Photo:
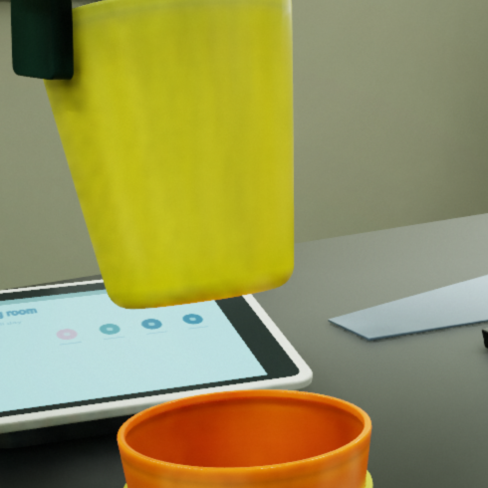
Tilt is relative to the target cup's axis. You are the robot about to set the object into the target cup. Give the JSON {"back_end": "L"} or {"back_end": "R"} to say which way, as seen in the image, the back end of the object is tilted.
{"back_end": "L"}

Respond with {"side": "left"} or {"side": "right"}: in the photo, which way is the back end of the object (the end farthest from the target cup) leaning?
{"side": "left"}

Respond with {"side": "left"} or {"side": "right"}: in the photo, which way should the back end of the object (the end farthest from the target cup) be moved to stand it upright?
{"side": "right"}

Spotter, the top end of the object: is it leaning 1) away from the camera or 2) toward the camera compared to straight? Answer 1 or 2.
1

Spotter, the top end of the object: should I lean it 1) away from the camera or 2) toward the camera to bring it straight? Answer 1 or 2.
2

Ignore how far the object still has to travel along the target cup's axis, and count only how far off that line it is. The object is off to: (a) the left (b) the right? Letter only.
a

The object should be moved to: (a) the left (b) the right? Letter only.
b

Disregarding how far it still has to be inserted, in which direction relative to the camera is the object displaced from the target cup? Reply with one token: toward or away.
away
